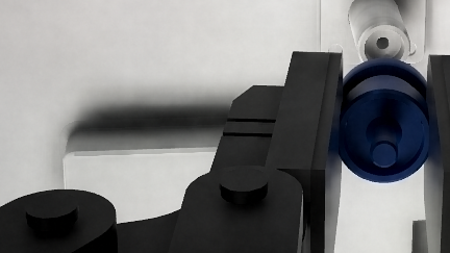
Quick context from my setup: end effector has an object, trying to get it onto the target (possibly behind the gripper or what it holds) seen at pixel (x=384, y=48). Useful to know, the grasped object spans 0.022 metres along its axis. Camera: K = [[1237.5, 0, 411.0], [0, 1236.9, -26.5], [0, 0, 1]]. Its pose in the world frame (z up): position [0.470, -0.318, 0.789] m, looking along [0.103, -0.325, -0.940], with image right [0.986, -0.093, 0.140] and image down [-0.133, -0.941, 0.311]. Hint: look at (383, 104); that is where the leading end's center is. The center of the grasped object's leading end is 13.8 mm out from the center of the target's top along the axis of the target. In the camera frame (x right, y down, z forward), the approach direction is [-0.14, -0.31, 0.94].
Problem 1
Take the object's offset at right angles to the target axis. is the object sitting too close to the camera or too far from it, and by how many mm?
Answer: too far from the camera, 2.6 mm

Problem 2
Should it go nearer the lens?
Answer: Yes

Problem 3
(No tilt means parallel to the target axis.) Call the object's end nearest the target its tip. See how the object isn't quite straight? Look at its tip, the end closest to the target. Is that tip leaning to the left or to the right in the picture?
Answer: Right

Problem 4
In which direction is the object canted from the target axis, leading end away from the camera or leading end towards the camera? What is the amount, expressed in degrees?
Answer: Away, 9°

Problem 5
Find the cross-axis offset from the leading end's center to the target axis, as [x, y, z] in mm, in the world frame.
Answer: [2.1, 3.0, 0.0]

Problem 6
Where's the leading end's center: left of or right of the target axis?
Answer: Left

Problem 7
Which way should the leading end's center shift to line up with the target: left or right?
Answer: Right

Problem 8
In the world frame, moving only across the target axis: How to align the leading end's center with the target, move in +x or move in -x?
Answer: +x

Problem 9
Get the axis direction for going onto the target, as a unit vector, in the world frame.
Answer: [0.00, 0.00, -1.00]

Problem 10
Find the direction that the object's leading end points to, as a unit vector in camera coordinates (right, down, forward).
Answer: [-0.02, -0.19, 0.98]

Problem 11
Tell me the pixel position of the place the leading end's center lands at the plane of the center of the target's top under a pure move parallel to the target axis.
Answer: (373, 68)

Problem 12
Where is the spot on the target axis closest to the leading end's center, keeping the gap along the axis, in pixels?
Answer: (396, 83)

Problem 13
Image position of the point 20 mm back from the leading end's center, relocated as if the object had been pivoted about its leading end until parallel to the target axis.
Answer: (402, 168)

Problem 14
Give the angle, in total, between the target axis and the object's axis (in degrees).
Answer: 10°
